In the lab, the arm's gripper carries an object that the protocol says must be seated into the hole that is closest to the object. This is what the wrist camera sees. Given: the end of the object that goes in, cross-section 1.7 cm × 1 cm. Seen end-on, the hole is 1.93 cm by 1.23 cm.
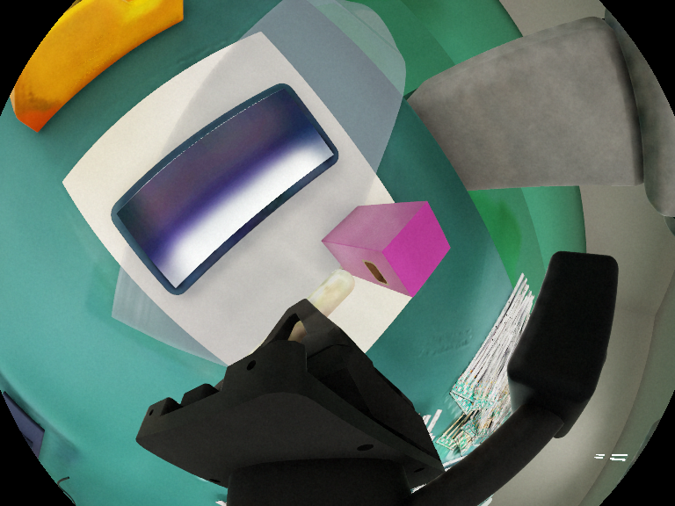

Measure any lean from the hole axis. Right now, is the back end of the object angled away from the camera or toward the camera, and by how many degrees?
Toward the camera, 3.8 degrees

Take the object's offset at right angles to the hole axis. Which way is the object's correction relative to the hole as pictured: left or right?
Right
